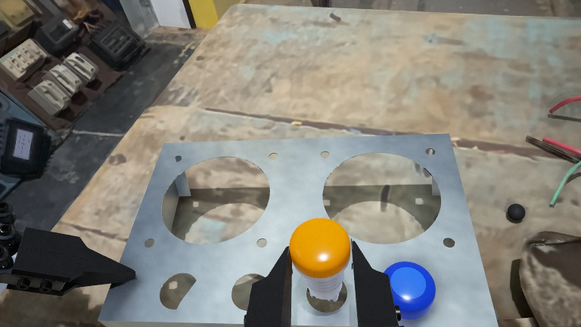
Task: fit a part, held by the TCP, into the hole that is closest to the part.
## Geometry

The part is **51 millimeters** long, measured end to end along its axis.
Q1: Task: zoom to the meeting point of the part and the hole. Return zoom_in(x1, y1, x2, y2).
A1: zoom_in(290, 200, 390, 300)
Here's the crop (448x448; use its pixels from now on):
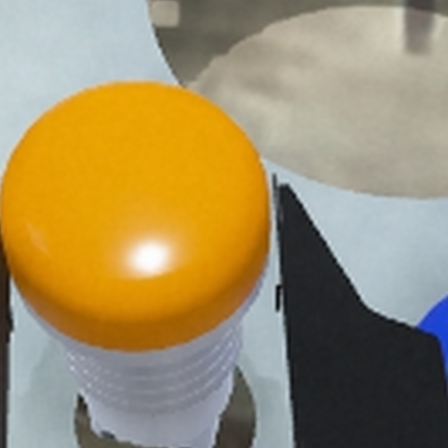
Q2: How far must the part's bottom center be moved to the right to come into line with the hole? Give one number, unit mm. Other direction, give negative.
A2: 0.3
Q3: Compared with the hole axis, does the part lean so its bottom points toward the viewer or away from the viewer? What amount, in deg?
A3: 0.5° away
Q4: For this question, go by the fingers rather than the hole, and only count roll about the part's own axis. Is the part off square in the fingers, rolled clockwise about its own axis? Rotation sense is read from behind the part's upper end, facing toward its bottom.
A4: Yes
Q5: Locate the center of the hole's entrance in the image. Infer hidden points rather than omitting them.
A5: (164, 416)
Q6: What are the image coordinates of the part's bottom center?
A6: (161, 407)
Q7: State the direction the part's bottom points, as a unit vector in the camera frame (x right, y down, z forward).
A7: [0.12, 0.66, 0.74]
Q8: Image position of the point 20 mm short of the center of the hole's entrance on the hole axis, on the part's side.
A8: (154, 334)
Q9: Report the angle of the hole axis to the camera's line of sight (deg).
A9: 25.7
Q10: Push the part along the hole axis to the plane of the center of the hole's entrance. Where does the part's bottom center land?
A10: (162, 417)
